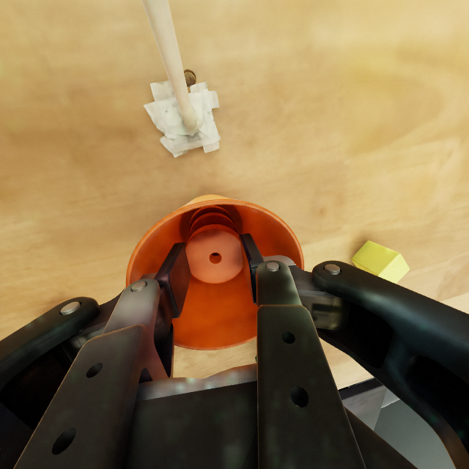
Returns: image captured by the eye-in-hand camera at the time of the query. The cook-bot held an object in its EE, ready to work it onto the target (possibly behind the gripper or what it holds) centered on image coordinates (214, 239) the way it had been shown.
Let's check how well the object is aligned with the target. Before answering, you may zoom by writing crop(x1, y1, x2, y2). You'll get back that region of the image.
crop(150, 190, 250, 290)
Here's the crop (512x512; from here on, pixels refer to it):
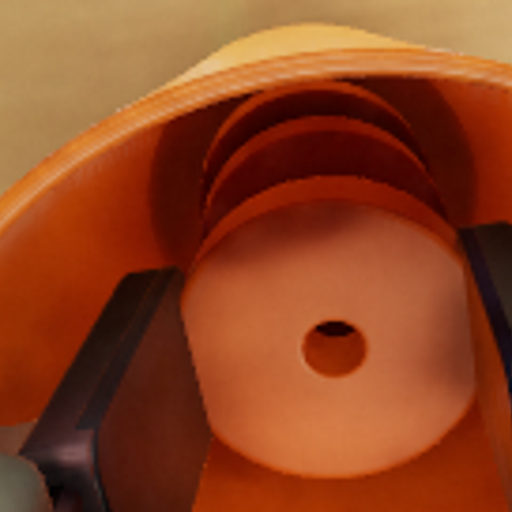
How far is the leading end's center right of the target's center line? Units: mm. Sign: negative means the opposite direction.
-1
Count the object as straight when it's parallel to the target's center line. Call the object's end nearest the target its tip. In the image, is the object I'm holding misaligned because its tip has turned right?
Yes
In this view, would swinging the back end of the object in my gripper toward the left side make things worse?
Yes
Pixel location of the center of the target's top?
(329, 251)
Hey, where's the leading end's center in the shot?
(335, 311)
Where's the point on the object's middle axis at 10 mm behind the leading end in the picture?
(333, 350)
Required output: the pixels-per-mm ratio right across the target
6.8
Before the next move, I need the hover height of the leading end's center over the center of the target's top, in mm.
20
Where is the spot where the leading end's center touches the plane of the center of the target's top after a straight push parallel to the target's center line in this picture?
(324, 251)
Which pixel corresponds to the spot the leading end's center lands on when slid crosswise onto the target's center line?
(340, 312)
